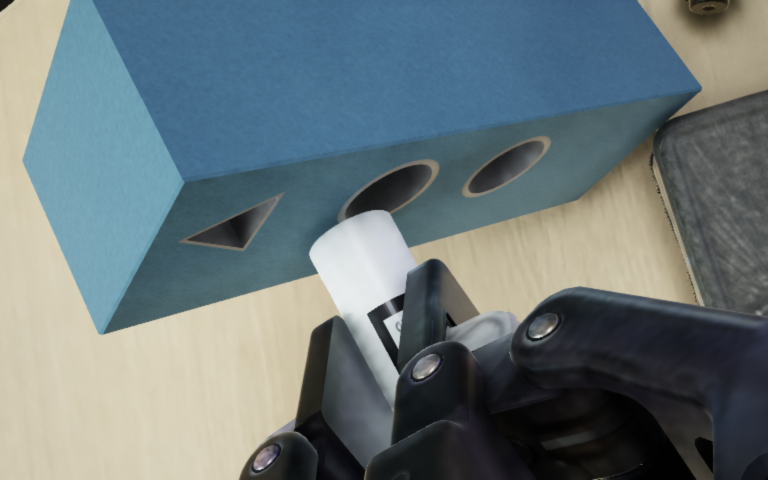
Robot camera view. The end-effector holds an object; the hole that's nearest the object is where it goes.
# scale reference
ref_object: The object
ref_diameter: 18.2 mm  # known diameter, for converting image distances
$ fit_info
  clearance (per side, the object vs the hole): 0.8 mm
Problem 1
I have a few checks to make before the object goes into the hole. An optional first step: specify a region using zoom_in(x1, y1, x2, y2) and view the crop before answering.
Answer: zoom_in(210, 0, 540, 330)
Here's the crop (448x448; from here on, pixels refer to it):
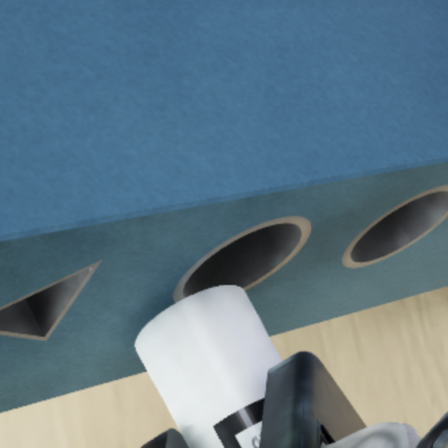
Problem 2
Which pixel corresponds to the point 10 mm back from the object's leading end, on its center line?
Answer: [220, 375]
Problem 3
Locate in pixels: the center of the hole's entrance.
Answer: [242, 263]
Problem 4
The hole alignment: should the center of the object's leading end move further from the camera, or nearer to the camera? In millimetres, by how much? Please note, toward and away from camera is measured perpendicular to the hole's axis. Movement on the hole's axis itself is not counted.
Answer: 2 mm nearer
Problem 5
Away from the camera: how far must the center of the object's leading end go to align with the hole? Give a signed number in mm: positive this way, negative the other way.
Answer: -2
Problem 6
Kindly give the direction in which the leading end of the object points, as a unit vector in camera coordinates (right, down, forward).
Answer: [-0.46, -0.84, 0.30]
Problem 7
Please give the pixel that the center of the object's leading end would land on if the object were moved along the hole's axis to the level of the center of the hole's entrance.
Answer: [181, 305]
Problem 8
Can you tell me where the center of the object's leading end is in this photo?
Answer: [189, 317]
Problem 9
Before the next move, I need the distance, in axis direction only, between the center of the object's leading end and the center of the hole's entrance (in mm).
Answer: 2
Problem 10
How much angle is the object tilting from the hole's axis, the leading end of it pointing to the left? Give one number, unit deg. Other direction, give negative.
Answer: -1
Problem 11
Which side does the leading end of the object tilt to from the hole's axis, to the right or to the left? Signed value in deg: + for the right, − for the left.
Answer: 1
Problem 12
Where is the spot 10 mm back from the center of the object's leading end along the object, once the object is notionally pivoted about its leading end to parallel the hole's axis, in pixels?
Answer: [221, 374]
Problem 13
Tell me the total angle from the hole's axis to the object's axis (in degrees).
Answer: 1
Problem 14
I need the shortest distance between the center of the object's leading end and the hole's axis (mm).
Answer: 11
